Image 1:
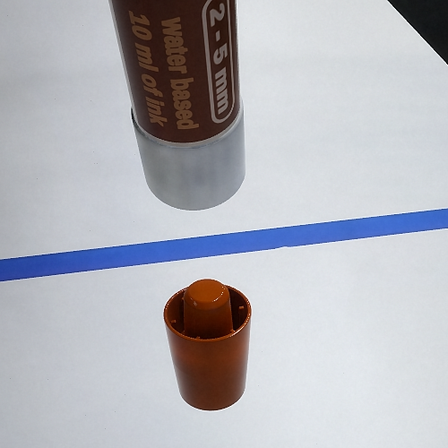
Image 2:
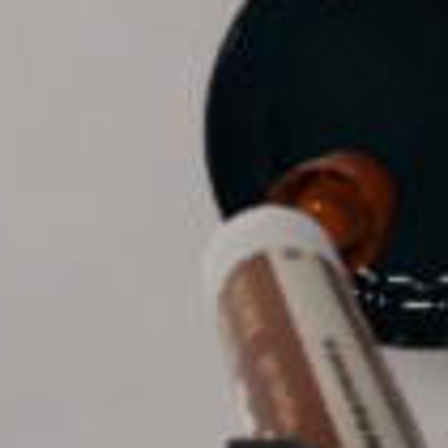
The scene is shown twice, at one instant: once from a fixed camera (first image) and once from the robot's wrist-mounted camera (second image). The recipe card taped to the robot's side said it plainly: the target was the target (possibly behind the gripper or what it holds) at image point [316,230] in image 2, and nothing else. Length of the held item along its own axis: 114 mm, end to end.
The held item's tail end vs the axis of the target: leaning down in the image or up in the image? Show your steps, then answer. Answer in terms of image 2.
Leading end at x=268, y=269
50 mm back along its center line: x=323, y=411
If it were straight, that would be at x=178, y=364
The difference has a component of 43.0 px down in the image
At about 8.8 px/mm, that's 43.0 / 8.8 = 4.9 mm
Its tail end leans asin(4.9 / 50) = 6° that way, so its leading end points up in the image
=> down
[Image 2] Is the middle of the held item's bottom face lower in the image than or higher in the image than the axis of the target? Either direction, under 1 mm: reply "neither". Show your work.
Leading end at x=268, y=269, target at x=316, y=230
Gap along the axis ≈ 26.7 mm
Pushed straight on, it lands at x=304, y=231
Its miss has a component of 2.3 px down in the image
Scale that way ≈ 6.63 px/mm
Offset = 2.3 / 6.63 = 0.3 mm
=> neither
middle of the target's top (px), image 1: x=206, y=290
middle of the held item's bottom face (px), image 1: x=195, y=170
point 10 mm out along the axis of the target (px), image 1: x=204, y=250
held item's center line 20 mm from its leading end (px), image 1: x=184, y=88
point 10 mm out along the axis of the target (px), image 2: x=304, y=243
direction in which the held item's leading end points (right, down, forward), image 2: [-0.06, -0.36, 0.93]
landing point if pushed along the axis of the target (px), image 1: x=202, y=284
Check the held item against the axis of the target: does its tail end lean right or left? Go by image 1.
left
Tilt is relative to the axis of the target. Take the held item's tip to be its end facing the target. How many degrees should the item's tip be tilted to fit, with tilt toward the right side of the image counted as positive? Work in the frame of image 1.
-3°
